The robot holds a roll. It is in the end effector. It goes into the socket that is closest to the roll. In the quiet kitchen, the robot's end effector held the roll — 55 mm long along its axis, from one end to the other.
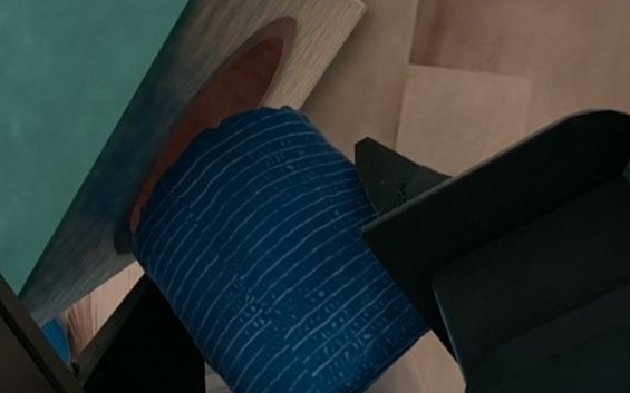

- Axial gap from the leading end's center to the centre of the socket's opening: 7 mm
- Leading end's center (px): (217, 176)
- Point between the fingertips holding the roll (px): (272, 217)
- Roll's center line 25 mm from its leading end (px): (285, 261)
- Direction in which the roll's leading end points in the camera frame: [-0.61, -0.72, 0.32]
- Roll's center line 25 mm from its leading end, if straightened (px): (307, 243)
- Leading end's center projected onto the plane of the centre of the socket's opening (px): (194, 159)
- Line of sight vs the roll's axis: 66°
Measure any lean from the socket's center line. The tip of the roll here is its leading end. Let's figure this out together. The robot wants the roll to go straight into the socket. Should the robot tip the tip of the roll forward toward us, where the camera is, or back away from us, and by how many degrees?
Forward toward us, 15 degrees.
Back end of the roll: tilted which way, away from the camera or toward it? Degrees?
Toward the camera, 15°
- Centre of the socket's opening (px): (210, 138)
